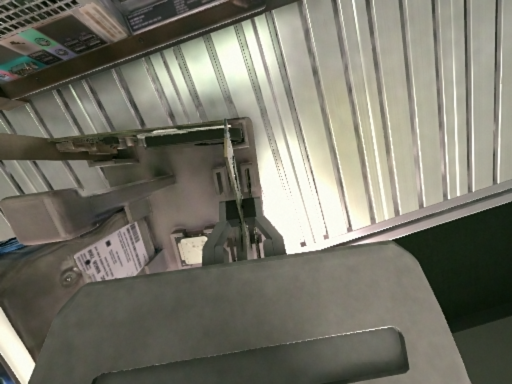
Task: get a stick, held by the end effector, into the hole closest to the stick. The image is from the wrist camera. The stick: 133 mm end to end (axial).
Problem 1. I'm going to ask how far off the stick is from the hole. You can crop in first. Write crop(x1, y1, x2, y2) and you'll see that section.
crop(190, 140, 330, 280)
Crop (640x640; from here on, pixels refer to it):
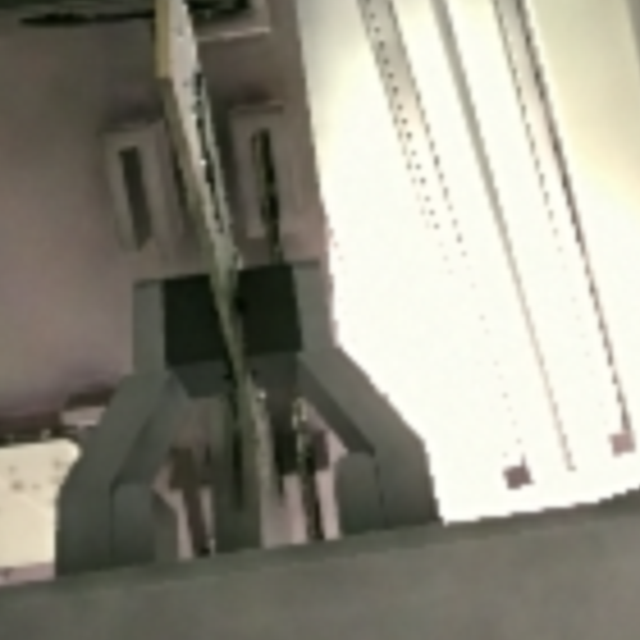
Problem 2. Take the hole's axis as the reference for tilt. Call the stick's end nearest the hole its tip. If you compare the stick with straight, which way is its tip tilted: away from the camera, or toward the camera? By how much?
Away from the camera, 7.4 degrees
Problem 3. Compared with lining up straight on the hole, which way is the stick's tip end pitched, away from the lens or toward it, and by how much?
Away from the lens, 7.4°
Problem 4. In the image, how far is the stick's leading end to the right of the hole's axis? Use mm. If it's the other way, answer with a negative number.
8.8
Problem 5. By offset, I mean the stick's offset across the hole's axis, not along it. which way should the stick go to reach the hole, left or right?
left
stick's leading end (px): [263, 430]
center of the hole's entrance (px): [232, 449]
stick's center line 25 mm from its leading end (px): [254, 391]
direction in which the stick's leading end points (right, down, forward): [0.04, 0.57, 0.82]
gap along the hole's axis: 5.2 mm
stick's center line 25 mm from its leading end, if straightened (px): [249, 379]
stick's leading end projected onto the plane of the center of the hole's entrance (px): [265, 439]
